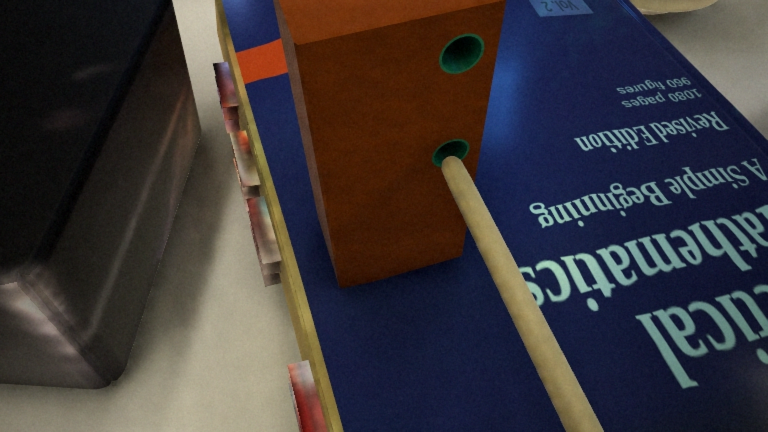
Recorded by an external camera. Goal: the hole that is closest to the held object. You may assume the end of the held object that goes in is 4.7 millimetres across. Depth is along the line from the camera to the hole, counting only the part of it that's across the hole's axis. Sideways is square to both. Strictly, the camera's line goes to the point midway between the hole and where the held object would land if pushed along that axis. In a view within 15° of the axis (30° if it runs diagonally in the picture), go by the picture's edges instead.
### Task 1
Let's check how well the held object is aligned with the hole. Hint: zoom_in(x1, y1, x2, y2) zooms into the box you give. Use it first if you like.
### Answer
zoom_in(380, 100, 530, 250)
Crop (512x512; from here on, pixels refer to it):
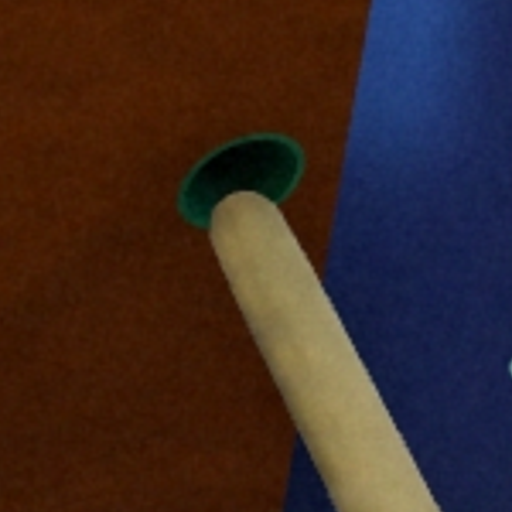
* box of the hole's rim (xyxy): [184, 139, 297, 223]
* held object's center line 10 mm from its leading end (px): [300, 338]
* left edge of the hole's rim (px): [187, 209]
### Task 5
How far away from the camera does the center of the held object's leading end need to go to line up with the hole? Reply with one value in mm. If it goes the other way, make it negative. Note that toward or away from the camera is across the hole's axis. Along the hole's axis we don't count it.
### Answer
3.5
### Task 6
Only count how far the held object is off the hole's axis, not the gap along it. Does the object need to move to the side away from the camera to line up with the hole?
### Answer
Yes
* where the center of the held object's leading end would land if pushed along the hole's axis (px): [211, 159]
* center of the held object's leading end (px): [236, 210]
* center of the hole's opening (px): [241, 182]
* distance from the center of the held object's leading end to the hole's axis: 3.6 mm
